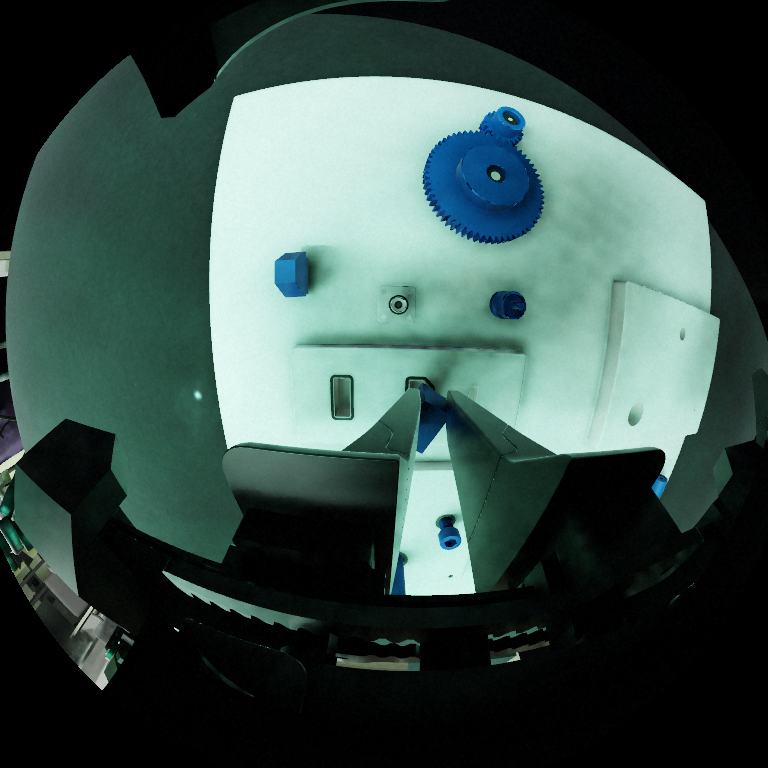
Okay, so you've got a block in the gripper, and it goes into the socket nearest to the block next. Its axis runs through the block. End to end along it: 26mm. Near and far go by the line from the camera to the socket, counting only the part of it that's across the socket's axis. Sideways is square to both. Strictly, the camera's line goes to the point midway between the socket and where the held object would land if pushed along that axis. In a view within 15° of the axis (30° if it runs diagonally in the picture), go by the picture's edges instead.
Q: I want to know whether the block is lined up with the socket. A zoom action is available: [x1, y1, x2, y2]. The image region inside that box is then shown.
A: [370, 340, 470, 440]
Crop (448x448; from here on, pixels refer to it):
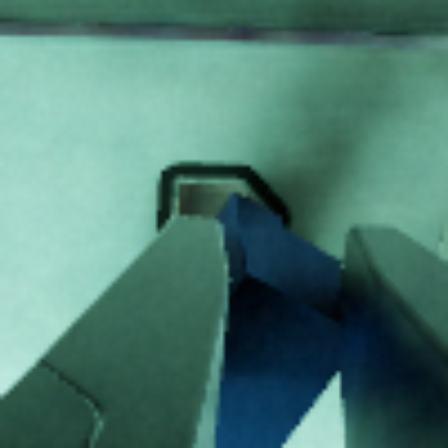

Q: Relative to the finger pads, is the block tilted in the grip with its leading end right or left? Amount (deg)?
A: 0°

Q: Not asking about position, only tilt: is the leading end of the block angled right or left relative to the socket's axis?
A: right

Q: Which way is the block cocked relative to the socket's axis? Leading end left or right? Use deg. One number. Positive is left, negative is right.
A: -6

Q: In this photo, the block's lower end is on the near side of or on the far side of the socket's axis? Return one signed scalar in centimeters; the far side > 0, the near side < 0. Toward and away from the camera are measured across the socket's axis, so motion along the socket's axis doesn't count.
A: -0.05

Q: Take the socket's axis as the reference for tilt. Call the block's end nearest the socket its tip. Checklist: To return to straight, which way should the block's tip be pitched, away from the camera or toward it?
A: The tip should be pitched 4° away from the camera.

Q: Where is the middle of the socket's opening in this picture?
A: [220, 266]

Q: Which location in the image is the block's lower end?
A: [224, 270]

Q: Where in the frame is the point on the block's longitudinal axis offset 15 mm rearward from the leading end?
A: [232, 338]

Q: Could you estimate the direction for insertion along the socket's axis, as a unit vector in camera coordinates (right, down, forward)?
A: [-0.01, -0.28, 0.96]

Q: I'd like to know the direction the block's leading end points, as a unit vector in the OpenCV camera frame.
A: [0.06, -0.37, 0.93]

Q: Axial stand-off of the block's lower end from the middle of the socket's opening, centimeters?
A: 0.29 cm

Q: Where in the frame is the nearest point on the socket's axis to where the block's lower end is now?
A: [224, 275]

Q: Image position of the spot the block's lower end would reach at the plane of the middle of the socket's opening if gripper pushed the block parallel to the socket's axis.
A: [220, 261]

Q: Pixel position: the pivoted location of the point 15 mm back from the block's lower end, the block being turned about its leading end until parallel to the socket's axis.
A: [243, 323]

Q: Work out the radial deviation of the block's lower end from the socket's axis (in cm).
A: 0.05
